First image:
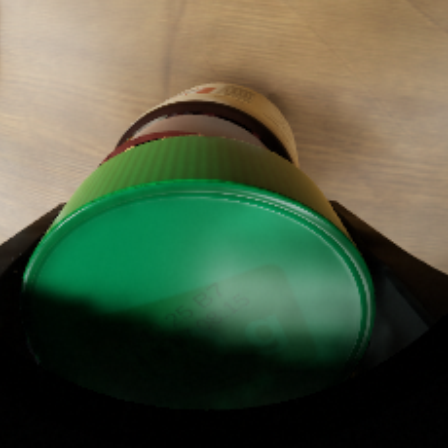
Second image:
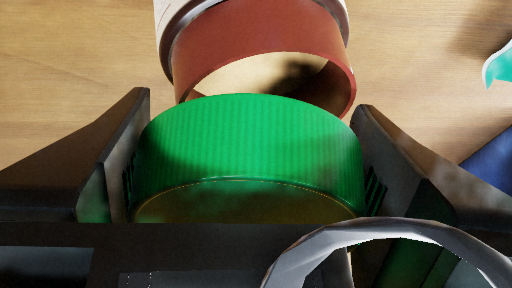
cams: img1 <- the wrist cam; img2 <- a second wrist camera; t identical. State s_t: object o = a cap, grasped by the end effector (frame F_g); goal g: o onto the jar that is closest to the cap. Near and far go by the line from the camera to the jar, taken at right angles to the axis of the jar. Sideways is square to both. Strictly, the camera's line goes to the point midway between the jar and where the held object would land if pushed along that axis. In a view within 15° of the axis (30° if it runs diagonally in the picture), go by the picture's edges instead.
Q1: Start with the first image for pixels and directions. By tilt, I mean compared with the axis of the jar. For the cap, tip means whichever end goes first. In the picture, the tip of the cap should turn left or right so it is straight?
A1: right
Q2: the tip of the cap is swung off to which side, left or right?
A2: left
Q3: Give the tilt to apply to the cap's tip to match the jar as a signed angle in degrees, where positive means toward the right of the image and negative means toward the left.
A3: +10°
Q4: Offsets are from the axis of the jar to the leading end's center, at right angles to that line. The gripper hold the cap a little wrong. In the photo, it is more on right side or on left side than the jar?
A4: Right side
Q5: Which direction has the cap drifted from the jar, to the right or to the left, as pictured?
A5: It has drifted to the right.
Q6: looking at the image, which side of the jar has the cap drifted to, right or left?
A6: right
